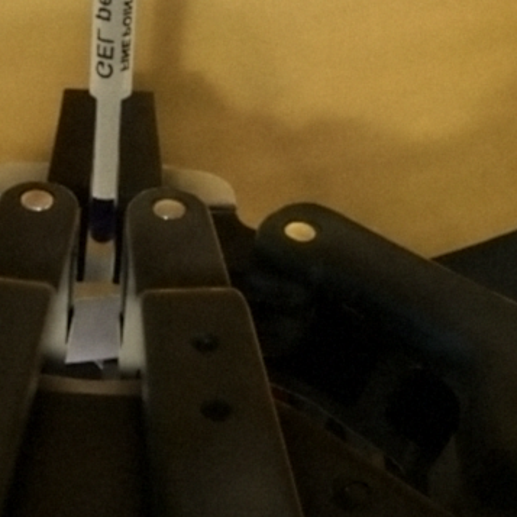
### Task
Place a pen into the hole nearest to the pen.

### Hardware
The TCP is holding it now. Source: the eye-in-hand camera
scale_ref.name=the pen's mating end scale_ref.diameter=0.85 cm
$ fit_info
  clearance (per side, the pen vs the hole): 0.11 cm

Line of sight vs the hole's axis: 47°
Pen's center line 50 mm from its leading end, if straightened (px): (116, 42)
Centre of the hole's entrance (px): (91, 267)
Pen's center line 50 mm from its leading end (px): (114, 42)
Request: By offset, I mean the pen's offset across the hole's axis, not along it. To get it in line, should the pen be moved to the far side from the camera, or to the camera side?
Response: To the camera side, 6 mm.
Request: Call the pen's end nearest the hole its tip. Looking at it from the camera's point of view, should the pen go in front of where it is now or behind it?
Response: front
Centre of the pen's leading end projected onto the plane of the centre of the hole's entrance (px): (100, 250)
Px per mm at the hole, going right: 4.5
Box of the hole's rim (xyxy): [67, 252, 115, 283]
